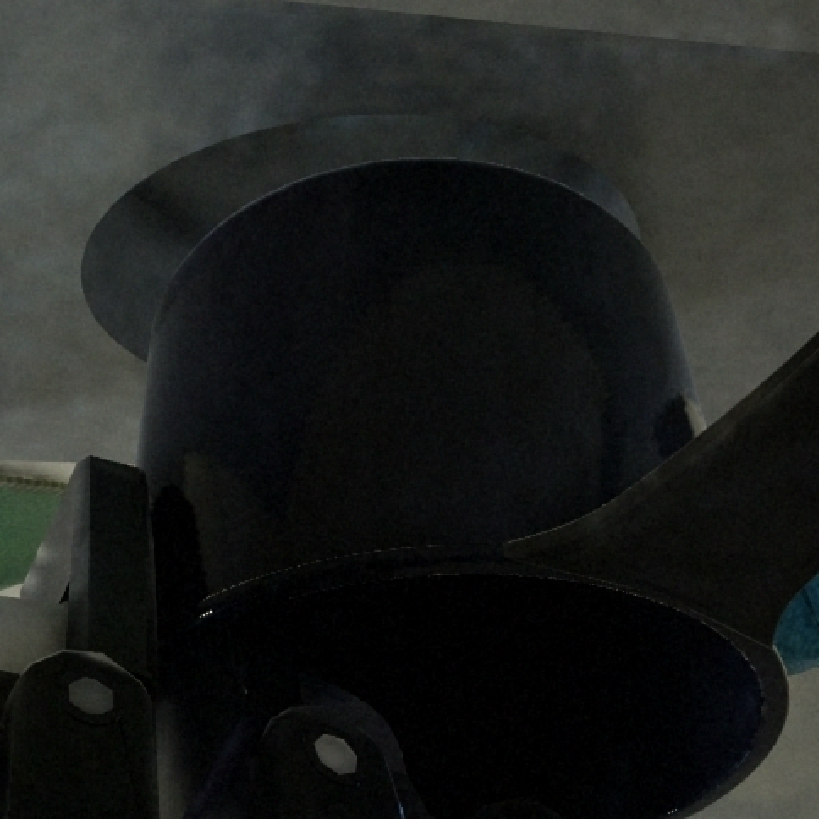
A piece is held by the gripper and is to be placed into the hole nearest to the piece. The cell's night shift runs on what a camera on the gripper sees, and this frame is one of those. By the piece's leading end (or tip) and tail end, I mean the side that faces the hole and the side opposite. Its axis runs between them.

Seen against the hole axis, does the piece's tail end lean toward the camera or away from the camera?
toward
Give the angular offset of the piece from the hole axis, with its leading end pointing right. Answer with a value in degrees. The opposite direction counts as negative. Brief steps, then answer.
Leading end at (410, 340)
50 mm back along its center line: (433, 661)
If it were straight, that would be at (440, 698)
The difference has a component of 5.2 px left
At about 8.34 px/mm, that's 5.2 / 8.34 = 0.6 mm
Its tail end leans asin(0.6 / 50) = 1° that way, so its leading end points right
Answer: +1
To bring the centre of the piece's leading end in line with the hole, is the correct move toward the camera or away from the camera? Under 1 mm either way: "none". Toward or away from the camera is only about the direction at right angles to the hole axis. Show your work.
Leading end at (410, 340), hole at (361, 283)
Gap along the axis ≈ 11.0 mm
Pushed straight in, it lands at (405, 270)
Its miss has a component of 9.0 px toward the camera
Scale that way ≈ 3.61 px/mm
Offset = 9.0 / 3.61 = 2.5 mm
Answer: away
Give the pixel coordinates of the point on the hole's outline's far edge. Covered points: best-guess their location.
(373, 401)
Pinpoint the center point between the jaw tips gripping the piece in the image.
(139, 550)
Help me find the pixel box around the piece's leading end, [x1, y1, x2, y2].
[160, 148, 661, 487]
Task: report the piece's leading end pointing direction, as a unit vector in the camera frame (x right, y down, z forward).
[-0.03, -0.80, 0.60]
